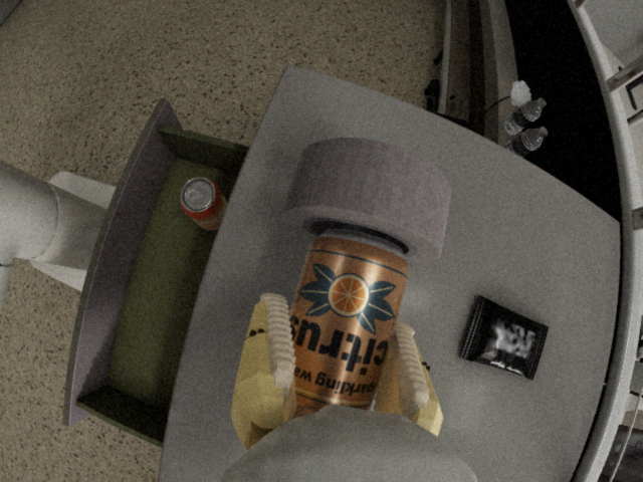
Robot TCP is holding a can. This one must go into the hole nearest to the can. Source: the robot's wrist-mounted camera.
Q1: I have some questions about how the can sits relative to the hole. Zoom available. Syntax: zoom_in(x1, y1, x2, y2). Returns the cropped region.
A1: zoom_in(210, 170, 490, 450)
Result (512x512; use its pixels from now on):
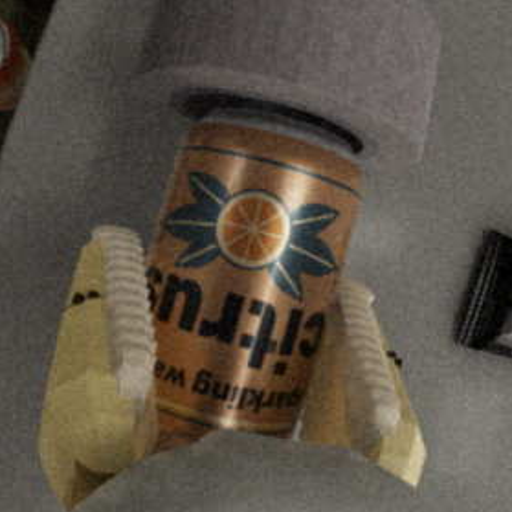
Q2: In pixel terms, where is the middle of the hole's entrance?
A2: (272, 128)
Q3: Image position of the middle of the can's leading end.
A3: (280, 133)
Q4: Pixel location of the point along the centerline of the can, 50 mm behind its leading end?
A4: (242, 273)
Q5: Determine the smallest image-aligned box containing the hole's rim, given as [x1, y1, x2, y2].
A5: [184, 94, 363, 156]
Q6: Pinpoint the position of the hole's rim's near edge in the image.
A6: (278, 103)
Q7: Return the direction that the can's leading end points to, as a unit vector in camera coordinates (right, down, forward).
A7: [0.27, -0.94, 0.19]
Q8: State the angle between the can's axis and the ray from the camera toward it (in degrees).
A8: 77.2°
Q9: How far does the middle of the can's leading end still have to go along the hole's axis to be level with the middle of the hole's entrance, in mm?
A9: 2.1 mm
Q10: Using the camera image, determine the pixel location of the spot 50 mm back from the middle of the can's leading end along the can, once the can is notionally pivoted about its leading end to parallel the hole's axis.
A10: (243, 273)
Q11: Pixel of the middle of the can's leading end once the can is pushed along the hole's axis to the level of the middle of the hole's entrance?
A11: (282, 128)
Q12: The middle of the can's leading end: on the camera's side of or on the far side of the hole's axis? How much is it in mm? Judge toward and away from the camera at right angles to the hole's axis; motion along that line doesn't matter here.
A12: Hard to tell from this view: somewhere between 14.0 mm to the camera's side and 2.0 mm to the camera's side. I'd look again from closer, or from another side.
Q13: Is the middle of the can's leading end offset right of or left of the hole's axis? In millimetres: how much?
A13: right, 3.2 mm
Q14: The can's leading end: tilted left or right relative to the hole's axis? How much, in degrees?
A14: right, 0.4°
